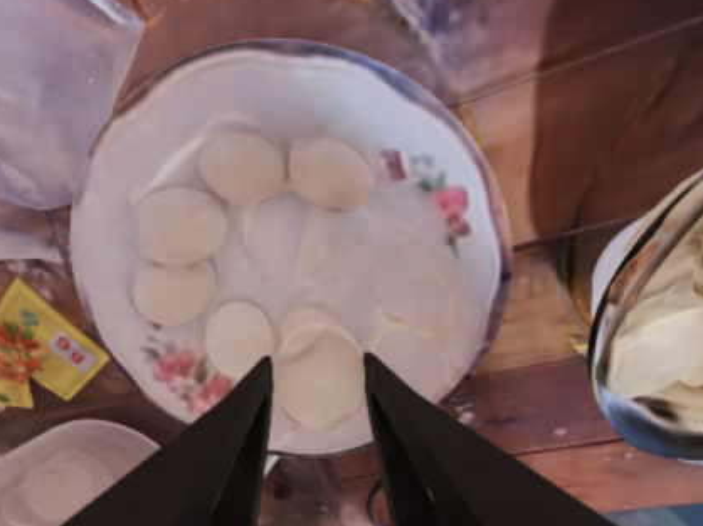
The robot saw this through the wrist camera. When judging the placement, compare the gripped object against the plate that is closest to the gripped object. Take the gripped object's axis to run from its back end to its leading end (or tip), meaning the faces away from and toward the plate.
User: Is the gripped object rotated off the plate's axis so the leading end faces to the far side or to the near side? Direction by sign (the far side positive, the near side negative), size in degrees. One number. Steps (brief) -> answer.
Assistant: If it were straight, the gripped object would be seen about 40° from end-on
It's seen about 47° from end-on
Its back end leans 47 - 40 = 7° to the far side, so its leading end points to the near side
Answer: -7
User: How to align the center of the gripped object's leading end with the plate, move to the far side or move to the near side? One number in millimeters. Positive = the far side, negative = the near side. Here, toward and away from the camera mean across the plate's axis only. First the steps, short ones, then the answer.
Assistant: Leading end at (318, 377), plate at (284, 315)
Gap along the axis ≈ 29.0 mm
Pushed straight in, it lands at (321, 341)
Its miss has a component of 17.8 px to the far side
Scale that way ≈ 1.61 px/mm
Offset = 17.8 / 1.61 = 11.1 mm
Answer: -11.1
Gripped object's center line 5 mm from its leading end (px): (318, 386)
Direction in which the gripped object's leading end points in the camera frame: [0.06, -0.46, 0.89]
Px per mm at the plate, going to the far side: 1.7
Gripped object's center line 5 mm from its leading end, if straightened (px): (317, 385)
